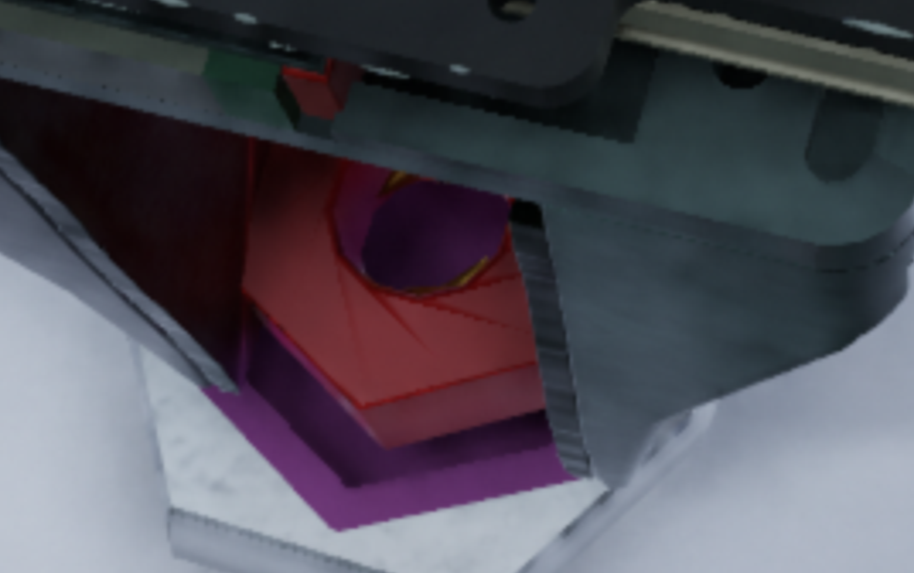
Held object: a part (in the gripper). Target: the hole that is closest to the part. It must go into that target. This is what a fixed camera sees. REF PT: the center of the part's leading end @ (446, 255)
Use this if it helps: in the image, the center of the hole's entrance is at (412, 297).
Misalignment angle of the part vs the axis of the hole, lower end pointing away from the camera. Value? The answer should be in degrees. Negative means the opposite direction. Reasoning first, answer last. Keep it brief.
Lower end at (446, 255)
10 mm back along its center line: (428, 221)
If it were straight, that would be at (451, 213)
The difference has a component of 9.3 px towards the camera
At about 12.41 px/mm, that's 9.3 / 12.41 = 0.7 mm
Its tail end leans asin(0.7 / 10) = 4° that way, so its lower end points away from the camera
=> +4
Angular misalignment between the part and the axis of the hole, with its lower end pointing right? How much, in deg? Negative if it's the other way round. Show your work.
Lower end at (446, 255)
10 mm back along its center line: (428, 221)
If it were straight, that would be at (451, 213)
The difference has a component of 21.7 px left
At about 13.16 px/mm, that's 21.7 / 13.16 = 1.6 mm
Its tail end leans asin(1.6 / 10) = 9° that way, so its lower end points right
=> +9
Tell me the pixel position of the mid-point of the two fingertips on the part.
(435, 257)
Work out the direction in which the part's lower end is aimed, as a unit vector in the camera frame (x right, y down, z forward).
[0.09, 0.32, 0.94]
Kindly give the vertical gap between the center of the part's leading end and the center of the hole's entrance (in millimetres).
5.5 mm
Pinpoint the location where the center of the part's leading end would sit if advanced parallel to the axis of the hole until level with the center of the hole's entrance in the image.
(443, 277)
